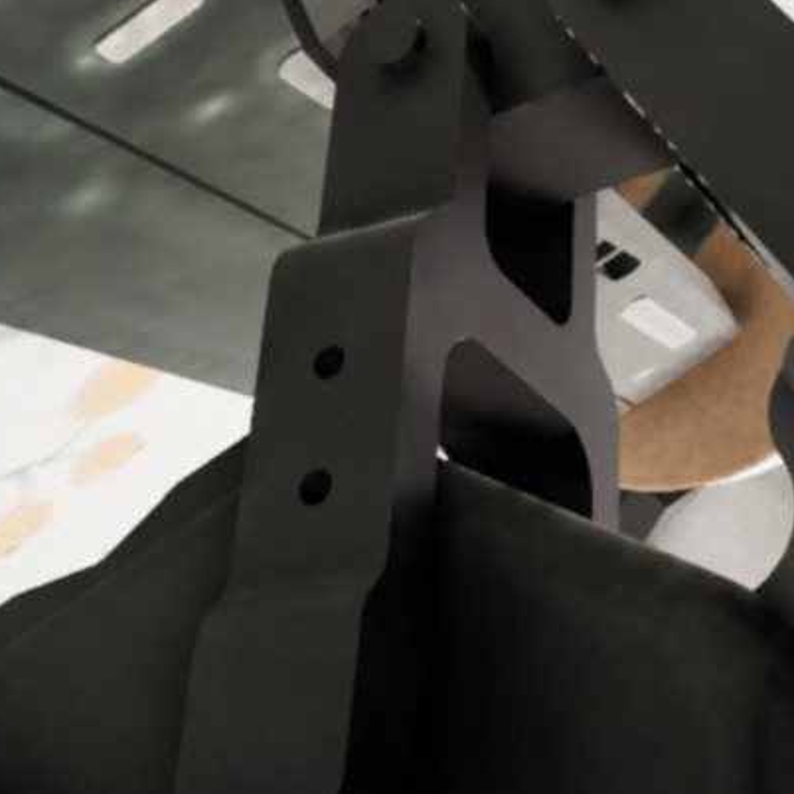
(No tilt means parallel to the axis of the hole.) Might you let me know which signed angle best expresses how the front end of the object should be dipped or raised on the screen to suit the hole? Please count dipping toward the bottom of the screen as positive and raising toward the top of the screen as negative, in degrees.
-9°
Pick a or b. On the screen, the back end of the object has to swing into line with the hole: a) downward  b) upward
a
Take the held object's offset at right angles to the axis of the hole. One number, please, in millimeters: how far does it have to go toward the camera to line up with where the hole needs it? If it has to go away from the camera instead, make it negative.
+1 mm
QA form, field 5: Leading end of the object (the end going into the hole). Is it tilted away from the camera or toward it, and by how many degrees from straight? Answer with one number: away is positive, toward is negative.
4°
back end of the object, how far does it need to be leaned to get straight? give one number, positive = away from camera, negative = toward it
+4°
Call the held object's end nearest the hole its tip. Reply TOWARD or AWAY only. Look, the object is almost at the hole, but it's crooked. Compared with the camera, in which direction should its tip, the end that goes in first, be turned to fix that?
TOWARD
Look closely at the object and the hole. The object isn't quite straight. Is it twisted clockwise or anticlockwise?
clockwise
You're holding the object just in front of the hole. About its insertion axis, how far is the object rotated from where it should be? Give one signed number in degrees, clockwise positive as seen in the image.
+13°
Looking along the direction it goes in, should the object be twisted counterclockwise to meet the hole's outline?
Yes.
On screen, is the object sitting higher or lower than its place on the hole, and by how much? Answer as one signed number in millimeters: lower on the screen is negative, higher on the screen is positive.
-29 mm
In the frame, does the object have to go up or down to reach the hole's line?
It has to go up in the frame.
